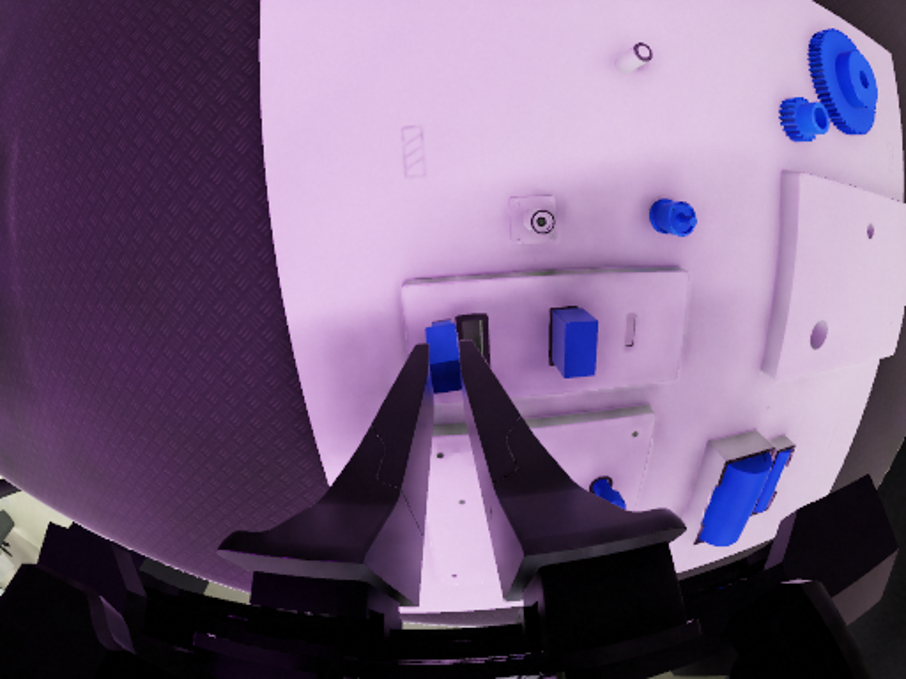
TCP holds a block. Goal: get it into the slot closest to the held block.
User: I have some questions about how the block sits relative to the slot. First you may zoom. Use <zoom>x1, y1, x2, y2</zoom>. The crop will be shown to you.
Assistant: <zoom>370, 210, 550, 390</zoom>
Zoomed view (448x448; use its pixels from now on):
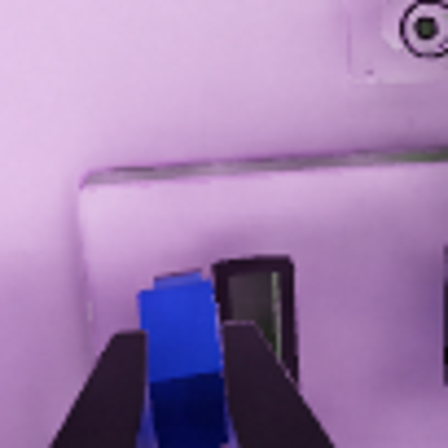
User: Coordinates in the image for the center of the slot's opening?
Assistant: [256, 334]
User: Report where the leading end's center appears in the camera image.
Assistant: [189, 333]
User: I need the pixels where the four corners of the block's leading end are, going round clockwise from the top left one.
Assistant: [153, 275], [200, 267], [223, 388], [177, 396]
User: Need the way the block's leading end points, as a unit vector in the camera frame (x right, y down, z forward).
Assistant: [-0.02, -0.35, 0.94]
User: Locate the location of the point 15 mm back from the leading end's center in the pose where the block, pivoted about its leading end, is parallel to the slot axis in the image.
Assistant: [189, 376]
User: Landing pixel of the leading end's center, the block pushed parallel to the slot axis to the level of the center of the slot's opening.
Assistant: [188, 306]
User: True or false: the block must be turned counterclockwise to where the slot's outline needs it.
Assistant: False
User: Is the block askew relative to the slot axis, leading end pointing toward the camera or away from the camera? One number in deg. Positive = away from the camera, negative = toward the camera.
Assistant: 0
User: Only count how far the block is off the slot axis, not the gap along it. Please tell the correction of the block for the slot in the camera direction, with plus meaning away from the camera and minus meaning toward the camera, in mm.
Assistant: +5.6 mm
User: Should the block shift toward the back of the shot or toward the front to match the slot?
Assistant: Toward the back
